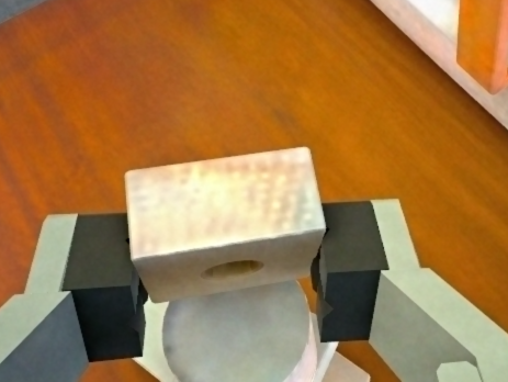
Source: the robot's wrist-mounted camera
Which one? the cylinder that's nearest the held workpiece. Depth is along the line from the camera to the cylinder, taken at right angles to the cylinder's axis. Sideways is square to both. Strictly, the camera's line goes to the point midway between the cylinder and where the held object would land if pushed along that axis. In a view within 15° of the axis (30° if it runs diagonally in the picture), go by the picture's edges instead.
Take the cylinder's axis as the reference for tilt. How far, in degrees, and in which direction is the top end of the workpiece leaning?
5° to the right

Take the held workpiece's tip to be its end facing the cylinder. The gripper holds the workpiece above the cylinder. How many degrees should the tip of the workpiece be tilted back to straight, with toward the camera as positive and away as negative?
+7°

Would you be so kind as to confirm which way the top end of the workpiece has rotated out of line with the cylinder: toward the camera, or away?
Toward

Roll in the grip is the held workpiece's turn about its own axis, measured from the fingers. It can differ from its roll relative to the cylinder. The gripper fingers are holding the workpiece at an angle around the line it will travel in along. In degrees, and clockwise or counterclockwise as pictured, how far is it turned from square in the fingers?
6 degrees, counterclockwise

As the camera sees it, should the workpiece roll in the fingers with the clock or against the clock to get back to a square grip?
with the clock

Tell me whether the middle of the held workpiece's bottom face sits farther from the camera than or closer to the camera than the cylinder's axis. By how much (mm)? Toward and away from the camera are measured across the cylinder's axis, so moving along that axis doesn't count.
farther, 10.2 mm

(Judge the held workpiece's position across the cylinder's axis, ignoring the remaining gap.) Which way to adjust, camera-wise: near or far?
Near.

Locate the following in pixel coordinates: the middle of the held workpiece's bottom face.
(227, 253)

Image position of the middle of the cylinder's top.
(236, 323)

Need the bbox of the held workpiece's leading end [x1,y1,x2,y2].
[145, 206, 310, 305]

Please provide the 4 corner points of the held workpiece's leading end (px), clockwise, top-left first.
(145, 229), (296, 206), (310, 277), (152, 305)

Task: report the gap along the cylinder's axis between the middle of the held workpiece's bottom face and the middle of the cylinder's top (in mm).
8.8 mm

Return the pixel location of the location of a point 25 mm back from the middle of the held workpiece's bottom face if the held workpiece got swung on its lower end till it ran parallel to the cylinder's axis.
(203, 197)

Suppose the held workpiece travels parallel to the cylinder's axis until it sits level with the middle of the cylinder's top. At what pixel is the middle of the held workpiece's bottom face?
(234, 269)

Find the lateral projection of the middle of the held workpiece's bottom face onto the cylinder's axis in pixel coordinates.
(229, 310)

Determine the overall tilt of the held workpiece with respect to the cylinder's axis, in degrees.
9°
